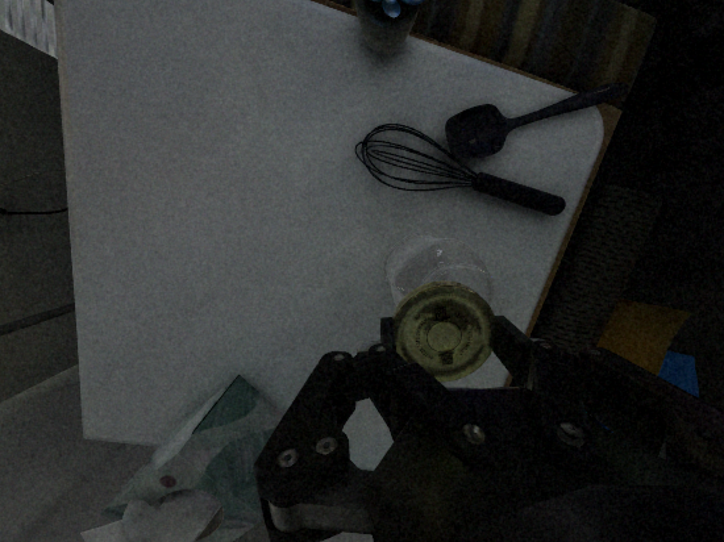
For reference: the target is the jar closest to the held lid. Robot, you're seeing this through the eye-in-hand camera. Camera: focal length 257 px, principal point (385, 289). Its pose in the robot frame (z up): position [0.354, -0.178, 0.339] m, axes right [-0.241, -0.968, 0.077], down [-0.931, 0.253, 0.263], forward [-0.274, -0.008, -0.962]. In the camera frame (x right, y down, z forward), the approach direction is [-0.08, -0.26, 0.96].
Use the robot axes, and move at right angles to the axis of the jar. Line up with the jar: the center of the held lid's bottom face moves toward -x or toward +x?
+x

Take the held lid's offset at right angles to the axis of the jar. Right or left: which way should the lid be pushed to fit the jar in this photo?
It should be pushed to the right.

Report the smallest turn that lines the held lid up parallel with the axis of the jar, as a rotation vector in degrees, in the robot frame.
[4, 1, 0]

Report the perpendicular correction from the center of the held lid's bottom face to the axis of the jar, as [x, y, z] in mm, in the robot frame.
[4.1, -20.8, 0.0]

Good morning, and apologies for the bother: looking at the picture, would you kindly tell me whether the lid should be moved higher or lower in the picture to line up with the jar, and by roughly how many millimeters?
Higher, by 9 mm

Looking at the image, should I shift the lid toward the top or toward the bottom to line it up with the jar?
Shift it toward the top of the image.

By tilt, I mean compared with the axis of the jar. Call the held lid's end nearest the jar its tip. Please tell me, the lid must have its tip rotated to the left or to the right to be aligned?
To the left.

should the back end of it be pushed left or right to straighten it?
right

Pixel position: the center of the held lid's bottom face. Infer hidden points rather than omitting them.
(440, 329)

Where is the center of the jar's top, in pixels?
(461, 307)

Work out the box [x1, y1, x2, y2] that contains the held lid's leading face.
[389, 280, 490, 373]

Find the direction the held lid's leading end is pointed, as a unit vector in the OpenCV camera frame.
[-0.01, -0.29, 0.96]

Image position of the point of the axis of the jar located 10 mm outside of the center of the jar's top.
(466, 312)

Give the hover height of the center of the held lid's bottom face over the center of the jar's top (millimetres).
16 mm

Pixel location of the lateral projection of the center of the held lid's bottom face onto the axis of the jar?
(470, 315)

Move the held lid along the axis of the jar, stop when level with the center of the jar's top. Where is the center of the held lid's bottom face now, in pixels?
(433, 320)
